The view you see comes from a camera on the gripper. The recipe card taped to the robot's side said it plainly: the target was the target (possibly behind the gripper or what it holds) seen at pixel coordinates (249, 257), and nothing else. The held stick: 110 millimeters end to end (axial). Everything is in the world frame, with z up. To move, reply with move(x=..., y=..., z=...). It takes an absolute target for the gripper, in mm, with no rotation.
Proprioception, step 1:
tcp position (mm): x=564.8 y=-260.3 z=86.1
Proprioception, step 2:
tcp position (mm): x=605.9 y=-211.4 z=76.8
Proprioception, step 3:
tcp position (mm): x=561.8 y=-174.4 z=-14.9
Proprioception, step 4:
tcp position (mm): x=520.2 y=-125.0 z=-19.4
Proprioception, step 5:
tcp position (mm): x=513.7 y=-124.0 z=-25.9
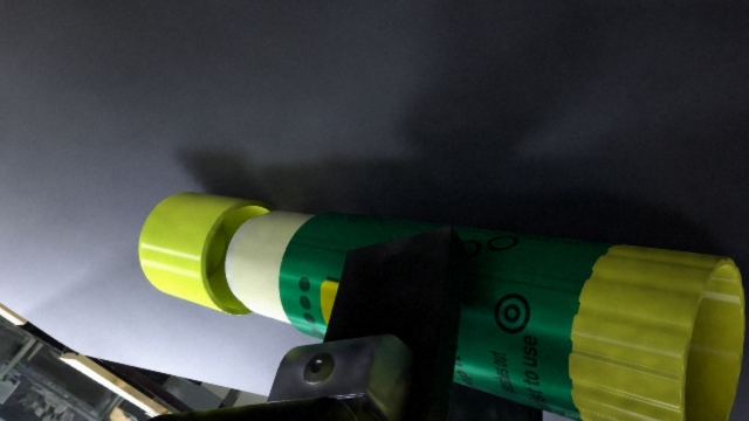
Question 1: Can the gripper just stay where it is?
move(x=513.7, y=-124.0, z=-25.9)
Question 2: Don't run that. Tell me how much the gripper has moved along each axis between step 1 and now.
x=-51.1 y=136.3 z=-112.0
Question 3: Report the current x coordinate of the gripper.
513.7
